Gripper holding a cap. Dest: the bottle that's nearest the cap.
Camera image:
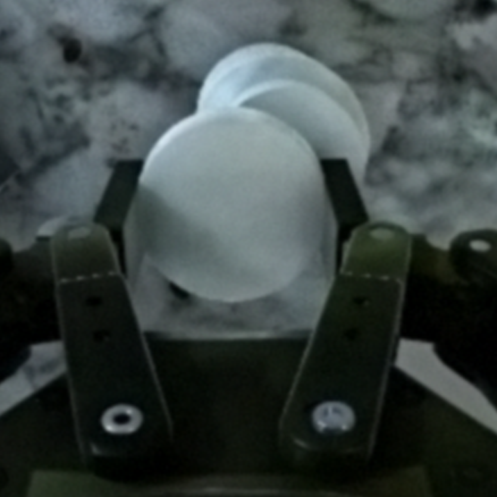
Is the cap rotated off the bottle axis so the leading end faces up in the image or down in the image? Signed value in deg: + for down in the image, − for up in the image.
-3

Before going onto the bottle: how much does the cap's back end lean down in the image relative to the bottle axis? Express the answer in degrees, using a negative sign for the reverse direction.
3

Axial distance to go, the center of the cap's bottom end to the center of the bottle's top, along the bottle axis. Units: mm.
Can't tell exactly from nearly end-on: roughly 0 to 12 mm. A side view would settle it.
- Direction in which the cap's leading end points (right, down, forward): [-0.03, -0.26, 0.97]

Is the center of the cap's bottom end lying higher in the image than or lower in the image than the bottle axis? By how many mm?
Lower, 6.7 mm

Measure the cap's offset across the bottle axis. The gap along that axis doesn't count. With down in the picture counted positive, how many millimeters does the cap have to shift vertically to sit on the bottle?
-6.7 mm
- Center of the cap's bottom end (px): [231, 198]
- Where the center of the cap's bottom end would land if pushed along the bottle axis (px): [231, 191]
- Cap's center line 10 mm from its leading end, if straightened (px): [232, 210]
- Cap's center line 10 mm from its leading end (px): [232, 212]
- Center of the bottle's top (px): [288, 165]
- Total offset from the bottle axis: 16.1 mm
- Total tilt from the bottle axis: 3°
